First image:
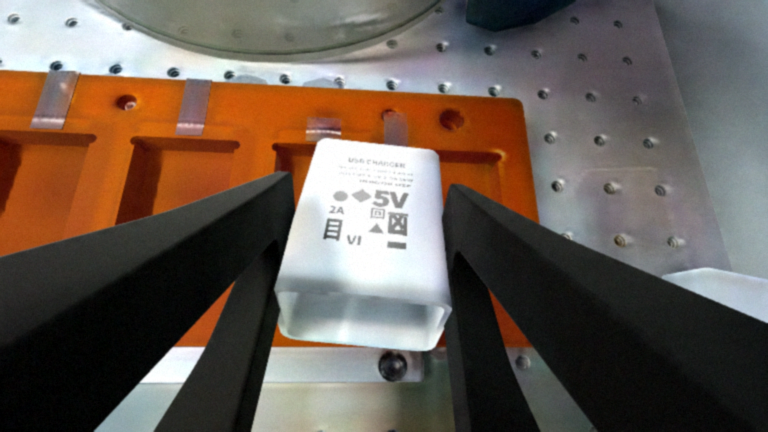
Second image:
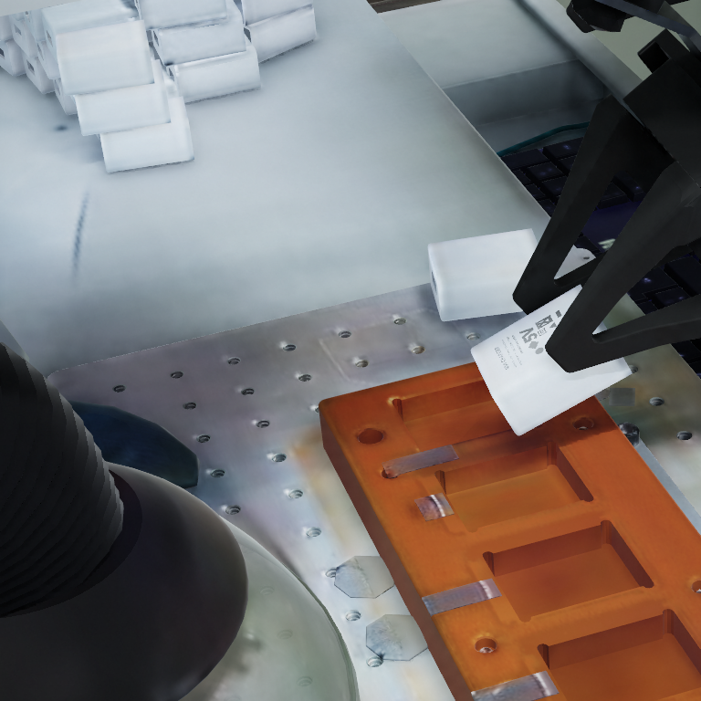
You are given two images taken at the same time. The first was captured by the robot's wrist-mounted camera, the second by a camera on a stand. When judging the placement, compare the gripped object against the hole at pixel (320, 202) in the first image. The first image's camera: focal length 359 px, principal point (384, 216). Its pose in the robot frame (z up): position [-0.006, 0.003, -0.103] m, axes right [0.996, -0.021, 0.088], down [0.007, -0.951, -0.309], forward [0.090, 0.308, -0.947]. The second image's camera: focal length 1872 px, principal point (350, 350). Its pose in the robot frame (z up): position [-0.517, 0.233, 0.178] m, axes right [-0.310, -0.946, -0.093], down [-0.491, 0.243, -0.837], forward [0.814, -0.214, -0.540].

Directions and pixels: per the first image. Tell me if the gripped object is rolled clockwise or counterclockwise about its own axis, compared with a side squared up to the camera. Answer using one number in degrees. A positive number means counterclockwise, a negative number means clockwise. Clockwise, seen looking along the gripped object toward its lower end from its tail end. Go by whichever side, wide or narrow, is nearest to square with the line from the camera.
-1
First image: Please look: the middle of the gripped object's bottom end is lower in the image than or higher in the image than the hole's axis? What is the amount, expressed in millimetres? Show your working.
Lower end at (366, 261), hole at (320, 202)
Gap along the axis ≈ 27.2 mm
Pushed straight in, it lands at (363, 276)
Its miss has a component of 73.0 px toward the bottom of the picture
Scale that way ≈ 2.78 px/mm
Offset = 73.0 / 2.78 = 26.3 mm
Answer: Lower, 26.3 mm
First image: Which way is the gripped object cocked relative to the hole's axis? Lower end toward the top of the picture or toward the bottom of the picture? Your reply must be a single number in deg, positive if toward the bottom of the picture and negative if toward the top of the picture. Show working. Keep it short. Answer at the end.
Lower end at (366, 261)
20 mm back along its center line: (371, 212)
If it were straight, that would be at (370, 244)
The difference has a component of 33.8 px toward the top of the picture
At about 4.34 px/mm, that's 33.8 / 4.34 = 7.8 mm
Its tail end leans asin(7.8 / 20) = 23° that way, so its lower end points toward the bottom of the picture
Answer: 23
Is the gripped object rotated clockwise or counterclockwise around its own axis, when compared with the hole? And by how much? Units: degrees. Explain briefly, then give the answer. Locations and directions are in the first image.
Across its lower end, its midline runs from (305, 255) to (427, 267)
Matched to the hole, that would run from (304, 260) to (426, 262)
So it's rolled about 5° clockwise
Answer: Clockwise, 5 deg
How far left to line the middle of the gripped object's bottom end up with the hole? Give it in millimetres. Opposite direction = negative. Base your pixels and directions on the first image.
15.9
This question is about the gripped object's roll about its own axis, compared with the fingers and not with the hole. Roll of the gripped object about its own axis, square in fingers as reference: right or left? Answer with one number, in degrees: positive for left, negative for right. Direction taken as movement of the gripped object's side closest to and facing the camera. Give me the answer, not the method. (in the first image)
2
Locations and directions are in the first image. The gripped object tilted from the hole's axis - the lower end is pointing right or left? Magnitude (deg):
Left, 1 deg
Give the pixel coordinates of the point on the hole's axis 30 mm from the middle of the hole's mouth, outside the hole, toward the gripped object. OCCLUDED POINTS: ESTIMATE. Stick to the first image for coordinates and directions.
(311, 165)
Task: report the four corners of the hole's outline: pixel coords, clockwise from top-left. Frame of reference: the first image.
(272, 141), (374, 146), (373, 269), (258, 267)
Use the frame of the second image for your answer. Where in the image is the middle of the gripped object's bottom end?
(562, 382)
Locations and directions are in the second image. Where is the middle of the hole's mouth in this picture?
(512, 486)
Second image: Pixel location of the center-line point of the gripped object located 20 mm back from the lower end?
(539, 343)
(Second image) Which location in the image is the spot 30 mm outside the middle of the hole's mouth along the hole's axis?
(509, 416)
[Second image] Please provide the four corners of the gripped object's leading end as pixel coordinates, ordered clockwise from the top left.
(494, 388), (604, 326), (633, 376), (519, 439)
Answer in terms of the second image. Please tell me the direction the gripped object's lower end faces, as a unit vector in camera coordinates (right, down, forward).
[0.46, 0.68, 0.57]
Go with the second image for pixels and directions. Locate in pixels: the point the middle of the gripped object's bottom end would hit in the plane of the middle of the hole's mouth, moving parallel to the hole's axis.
(564, 444)
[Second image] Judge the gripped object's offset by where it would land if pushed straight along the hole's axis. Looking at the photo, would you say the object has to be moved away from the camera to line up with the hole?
No
